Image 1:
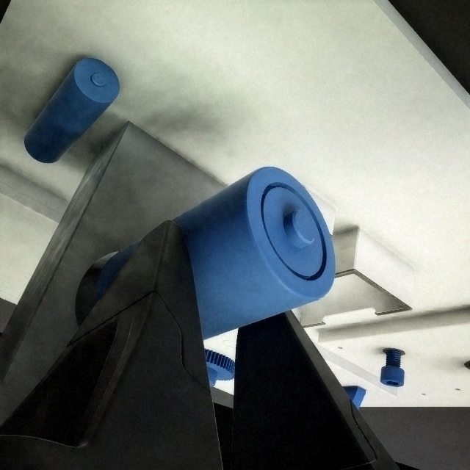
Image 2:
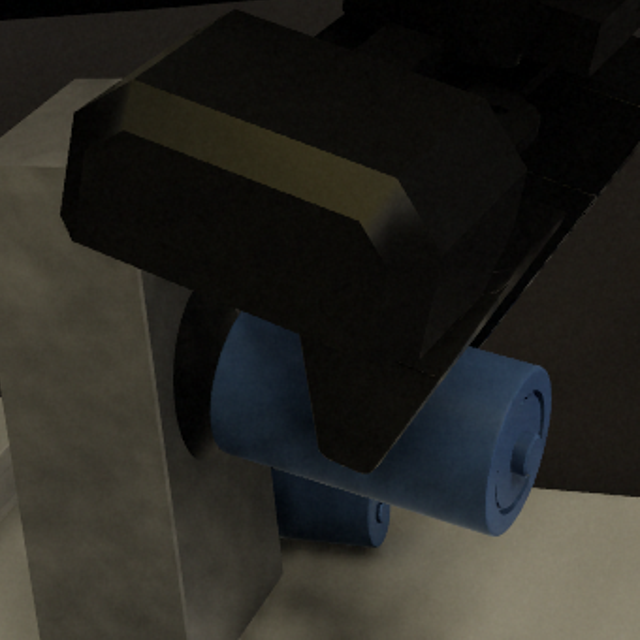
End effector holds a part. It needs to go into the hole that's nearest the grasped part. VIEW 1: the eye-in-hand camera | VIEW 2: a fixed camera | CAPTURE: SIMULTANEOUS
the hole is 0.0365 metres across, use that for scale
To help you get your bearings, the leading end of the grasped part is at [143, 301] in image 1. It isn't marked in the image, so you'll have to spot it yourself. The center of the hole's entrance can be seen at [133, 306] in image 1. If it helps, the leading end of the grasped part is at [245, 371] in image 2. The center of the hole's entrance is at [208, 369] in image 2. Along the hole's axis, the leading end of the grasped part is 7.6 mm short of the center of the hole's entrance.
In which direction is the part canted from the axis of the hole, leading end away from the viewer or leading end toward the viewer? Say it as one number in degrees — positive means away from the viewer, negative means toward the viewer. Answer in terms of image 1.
-12.2

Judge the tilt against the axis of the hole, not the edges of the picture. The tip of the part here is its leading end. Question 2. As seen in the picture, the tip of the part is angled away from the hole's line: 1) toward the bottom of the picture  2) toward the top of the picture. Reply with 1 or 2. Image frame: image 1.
1

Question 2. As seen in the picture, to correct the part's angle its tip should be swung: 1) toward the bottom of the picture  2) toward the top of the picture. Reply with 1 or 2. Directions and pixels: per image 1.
2
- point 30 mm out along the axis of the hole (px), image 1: [182, 288]
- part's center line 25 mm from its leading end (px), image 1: [199, 275]
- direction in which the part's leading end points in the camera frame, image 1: [-0.72, 0.37, 0.59]
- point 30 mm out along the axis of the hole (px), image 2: [351, 377]
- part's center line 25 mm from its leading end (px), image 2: [359, 405]
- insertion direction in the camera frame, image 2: [-0.90, -0.02, 0.44]
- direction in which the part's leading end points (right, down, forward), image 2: [-0.85, -0.23, 0.46]
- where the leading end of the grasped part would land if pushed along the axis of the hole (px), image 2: [209, 369]
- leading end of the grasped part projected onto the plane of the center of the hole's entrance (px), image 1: [132, 305]

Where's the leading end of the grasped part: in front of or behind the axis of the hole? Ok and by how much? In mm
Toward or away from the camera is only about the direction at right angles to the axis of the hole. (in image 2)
0 mm

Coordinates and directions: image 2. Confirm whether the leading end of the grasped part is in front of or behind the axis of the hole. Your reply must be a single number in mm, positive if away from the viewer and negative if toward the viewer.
0
